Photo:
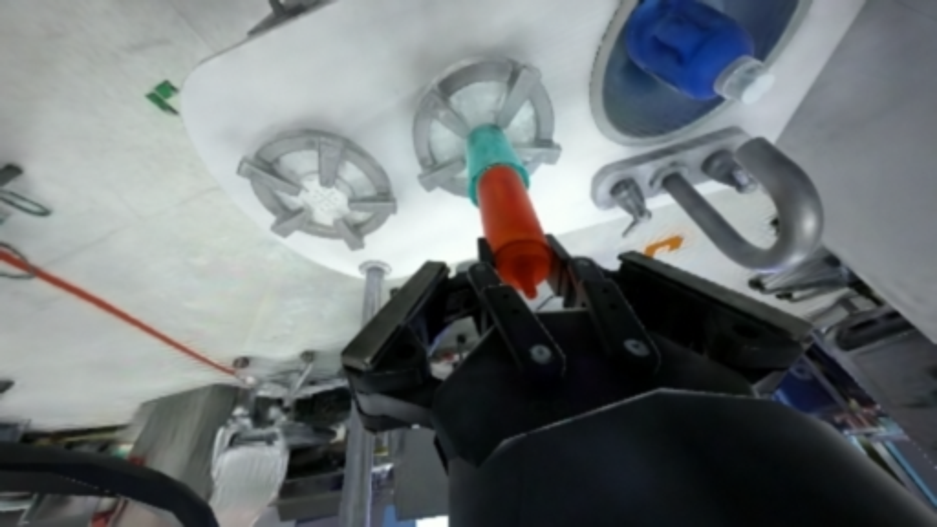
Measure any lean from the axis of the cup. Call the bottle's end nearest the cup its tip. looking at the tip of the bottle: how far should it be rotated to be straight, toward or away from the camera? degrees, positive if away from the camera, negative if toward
-12.2°
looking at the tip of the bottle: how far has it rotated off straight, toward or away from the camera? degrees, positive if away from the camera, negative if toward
+12.2°
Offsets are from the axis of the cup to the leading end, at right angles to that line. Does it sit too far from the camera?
No.
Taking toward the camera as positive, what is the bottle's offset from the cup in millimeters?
6 mm
